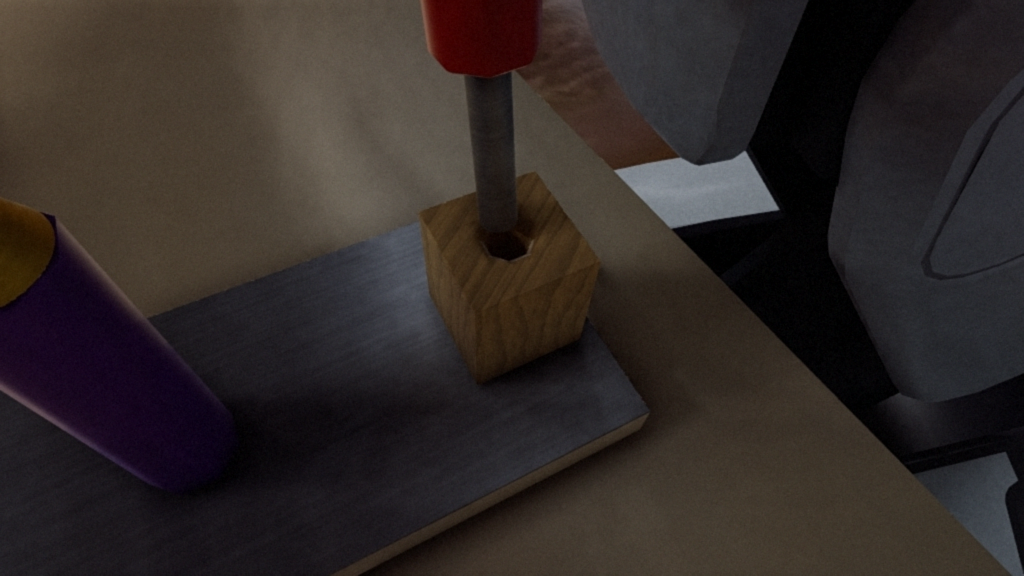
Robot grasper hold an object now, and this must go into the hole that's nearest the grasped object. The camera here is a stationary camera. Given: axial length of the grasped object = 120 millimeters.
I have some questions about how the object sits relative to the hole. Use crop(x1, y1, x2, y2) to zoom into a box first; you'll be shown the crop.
crop(400, 90, 610, 300)
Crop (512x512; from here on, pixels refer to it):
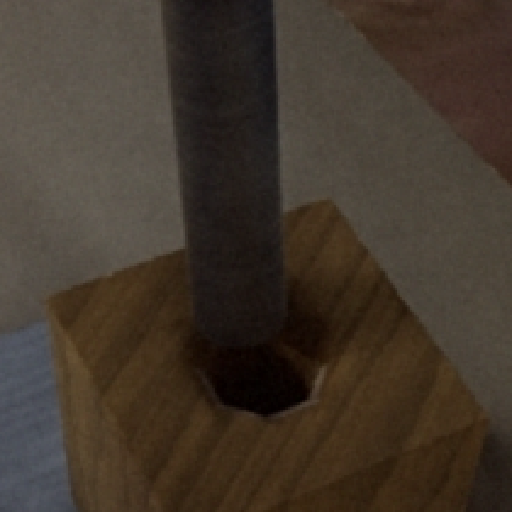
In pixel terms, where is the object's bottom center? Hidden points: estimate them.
(240, 319)
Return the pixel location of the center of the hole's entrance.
(262, 355)
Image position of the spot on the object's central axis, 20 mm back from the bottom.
(226, 138)
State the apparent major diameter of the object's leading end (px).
94
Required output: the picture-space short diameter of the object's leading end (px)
65
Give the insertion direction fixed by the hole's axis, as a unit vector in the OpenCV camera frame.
[-0.04, 0.55, 0.83]
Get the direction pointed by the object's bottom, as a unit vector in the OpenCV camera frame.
[0.04, 0.64, 0.77]
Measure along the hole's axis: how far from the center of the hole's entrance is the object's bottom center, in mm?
1.1 mm
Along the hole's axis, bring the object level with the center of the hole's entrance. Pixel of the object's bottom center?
(239, 327)
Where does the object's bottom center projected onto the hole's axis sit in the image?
(263, 347)
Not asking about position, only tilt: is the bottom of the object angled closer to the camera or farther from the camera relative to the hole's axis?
Closer
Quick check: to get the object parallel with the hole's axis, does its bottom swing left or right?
Left
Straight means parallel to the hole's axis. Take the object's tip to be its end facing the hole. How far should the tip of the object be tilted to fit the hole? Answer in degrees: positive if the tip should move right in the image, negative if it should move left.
-4°
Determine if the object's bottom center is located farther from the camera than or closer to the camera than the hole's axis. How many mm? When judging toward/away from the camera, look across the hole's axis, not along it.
3.2 mm farther
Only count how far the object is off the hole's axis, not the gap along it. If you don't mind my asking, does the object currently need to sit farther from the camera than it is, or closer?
closer
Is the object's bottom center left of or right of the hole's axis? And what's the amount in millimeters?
2.2 mm left
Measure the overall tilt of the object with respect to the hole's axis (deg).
8
